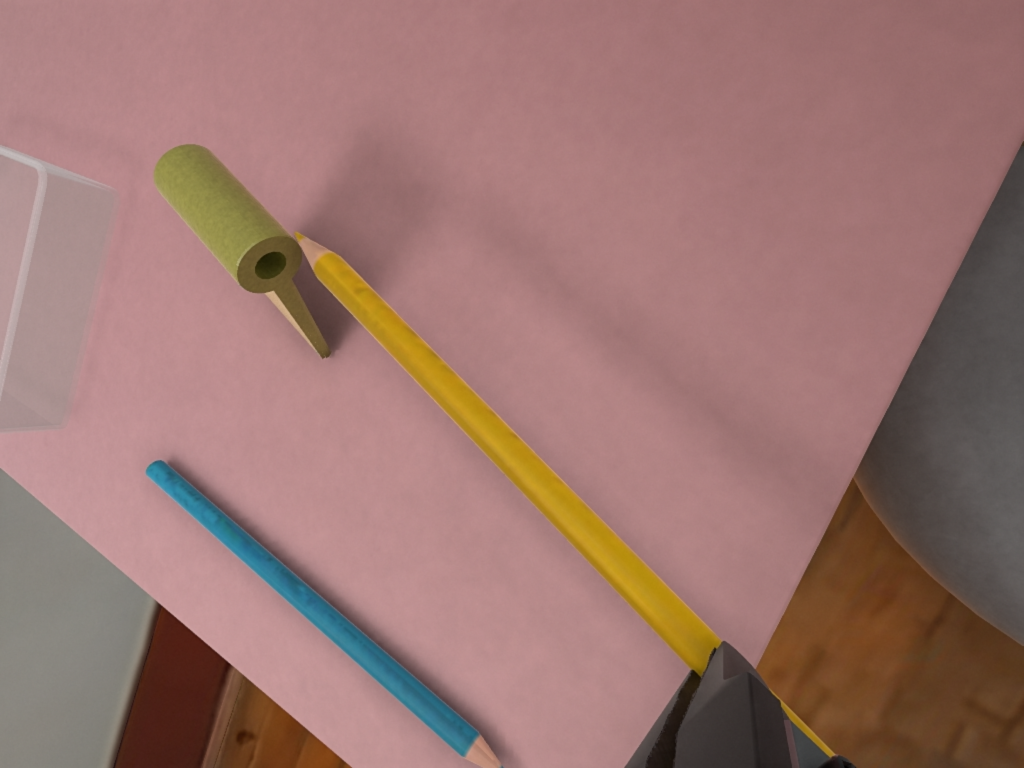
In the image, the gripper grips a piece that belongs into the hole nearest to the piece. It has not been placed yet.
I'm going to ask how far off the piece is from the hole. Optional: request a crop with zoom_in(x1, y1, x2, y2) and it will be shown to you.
zoom_in(200, 140, 360, 300)
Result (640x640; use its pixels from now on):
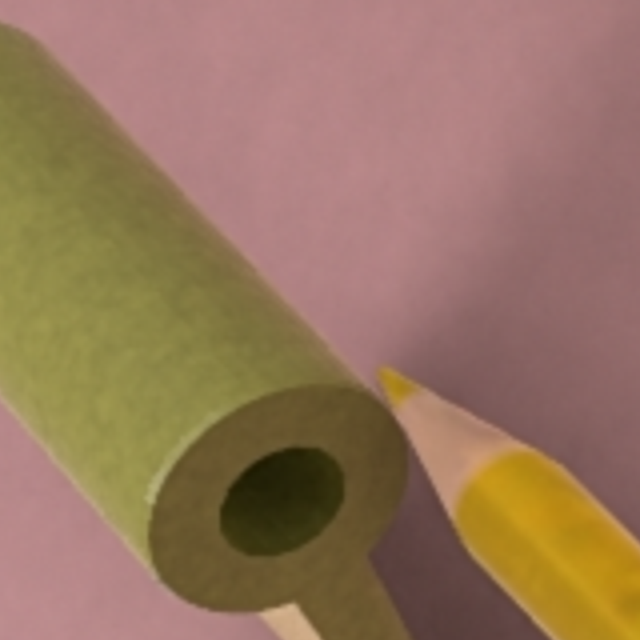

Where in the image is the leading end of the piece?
(381, 371)

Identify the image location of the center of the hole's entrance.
(283, 502)

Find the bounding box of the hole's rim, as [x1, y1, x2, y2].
[219, 445, 345, 556]

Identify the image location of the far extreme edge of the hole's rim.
(318, 536)

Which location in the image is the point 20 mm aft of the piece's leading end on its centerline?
(576, 571)

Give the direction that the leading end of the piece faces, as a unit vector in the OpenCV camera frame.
[-0.68, -0.66, 0.31]

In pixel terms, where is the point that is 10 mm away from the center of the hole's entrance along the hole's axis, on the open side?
(374, 602)

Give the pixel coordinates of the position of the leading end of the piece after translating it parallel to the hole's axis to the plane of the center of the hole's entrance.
(378, 368)

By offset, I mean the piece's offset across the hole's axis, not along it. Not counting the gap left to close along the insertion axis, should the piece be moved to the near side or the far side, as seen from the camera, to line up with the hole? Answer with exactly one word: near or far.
far

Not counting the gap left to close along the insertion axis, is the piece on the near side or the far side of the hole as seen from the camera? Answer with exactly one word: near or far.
near

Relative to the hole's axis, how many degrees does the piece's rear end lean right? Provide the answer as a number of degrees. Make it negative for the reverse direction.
0

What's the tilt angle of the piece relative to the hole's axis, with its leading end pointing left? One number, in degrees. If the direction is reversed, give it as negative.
0
